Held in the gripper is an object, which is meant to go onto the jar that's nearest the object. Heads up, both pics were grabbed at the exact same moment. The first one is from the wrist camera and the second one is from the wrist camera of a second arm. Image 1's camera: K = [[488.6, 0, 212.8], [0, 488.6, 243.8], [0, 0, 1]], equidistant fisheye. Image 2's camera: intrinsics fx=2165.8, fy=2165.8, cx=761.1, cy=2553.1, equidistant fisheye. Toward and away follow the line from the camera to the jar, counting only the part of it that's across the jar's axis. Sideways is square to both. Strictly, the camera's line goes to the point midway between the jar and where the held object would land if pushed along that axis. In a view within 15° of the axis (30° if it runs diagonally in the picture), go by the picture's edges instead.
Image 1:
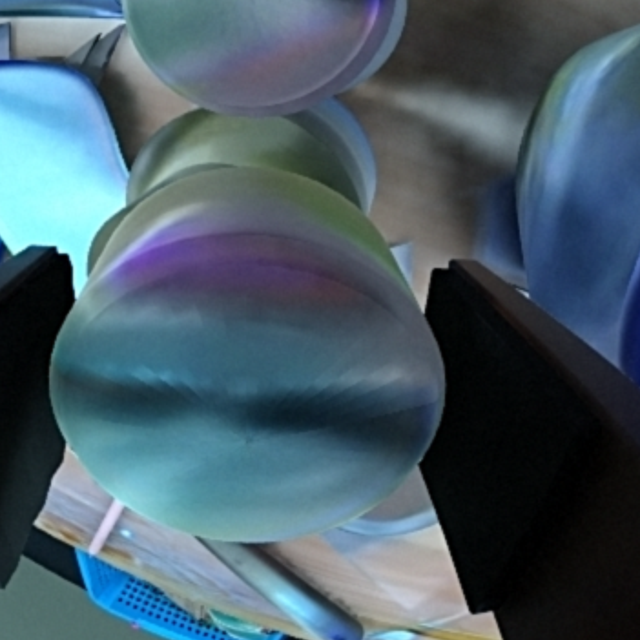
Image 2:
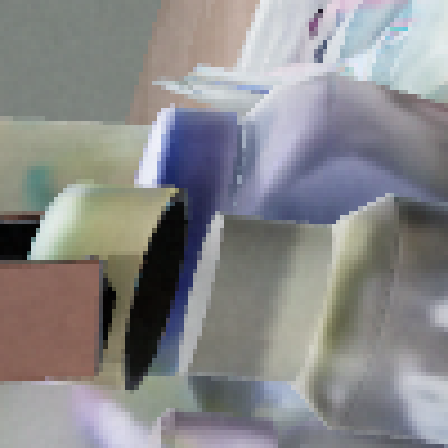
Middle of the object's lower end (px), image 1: [248, 327]
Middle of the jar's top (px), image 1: [182, 304]
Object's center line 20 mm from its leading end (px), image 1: [245, 424]
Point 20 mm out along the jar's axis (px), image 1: [128, 377]
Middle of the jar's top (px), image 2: [199, 293]
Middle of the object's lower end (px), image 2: [156, 289]
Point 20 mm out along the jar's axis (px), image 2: [98, 286]
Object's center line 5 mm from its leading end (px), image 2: [132, 287]
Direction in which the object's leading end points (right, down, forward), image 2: [0.96, 0.11, 0.27]
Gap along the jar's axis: 7.3 mm
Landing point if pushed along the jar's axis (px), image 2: [192, 292]
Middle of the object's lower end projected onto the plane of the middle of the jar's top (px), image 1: [261, 302]
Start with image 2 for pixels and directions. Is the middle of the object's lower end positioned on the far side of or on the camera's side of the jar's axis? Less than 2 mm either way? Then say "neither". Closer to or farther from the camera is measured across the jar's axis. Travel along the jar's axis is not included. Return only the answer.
Far side
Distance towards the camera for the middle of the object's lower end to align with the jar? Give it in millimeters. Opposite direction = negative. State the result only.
14.1
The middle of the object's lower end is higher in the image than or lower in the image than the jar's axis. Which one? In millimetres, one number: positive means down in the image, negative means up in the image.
0.0
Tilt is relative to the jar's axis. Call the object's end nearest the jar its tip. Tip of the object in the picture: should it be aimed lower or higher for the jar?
higher
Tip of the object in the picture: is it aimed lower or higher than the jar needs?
lower
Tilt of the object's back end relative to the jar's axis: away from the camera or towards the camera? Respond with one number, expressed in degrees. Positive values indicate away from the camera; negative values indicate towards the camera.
15
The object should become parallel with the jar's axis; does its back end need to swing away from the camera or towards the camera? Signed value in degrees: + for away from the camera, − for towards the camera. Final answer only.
-15
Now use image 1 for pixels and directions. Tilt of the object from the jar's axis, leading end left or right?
Left
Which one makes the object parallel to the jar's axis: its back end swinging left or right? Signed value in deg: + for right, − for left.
-13
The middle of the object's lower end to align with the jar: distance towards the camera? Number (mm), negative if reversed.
-9.1
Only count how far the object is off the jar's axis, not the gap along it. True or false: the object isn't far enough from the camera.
True
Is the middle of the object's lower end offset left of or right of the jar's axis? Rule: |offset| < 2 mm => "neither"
Right
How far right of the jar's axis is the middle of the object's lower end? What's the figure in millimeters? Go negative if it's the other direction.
10.8
